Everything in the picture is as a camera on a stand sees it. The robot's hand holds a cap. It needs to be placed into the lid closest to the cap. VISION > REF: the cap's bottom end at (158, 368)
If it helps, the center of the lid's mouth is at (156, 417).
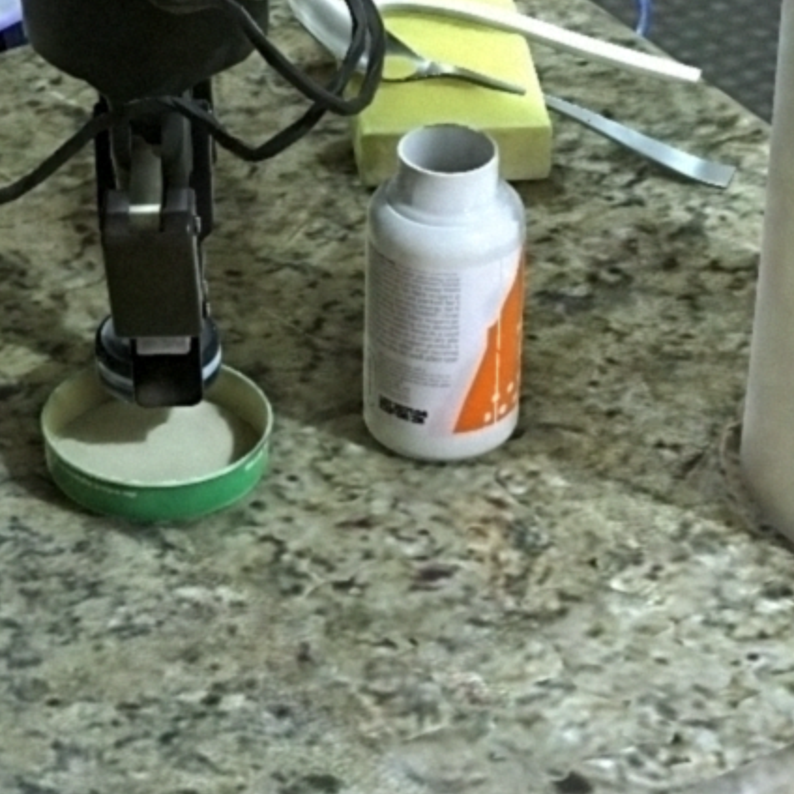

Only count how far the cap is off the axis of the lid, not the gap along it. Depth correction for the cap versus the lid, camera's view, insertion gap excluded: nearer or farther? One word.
nearer
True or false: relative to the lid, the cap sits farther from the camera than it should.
True
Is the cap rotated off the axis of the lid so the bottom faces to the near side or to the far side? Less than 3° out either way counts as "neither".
Far side
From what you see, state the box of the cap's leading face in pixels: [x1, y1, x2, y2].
[96, 330, 221, 407]
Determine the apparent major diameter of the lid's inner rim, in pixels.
222
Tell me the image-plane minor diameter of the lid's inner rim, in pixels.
125
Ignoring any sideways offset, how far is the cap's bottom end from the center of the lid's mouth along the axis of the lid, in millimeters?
4 mm
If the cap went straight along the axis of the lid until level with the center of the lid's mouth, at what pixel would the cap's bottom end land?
(159, 378)
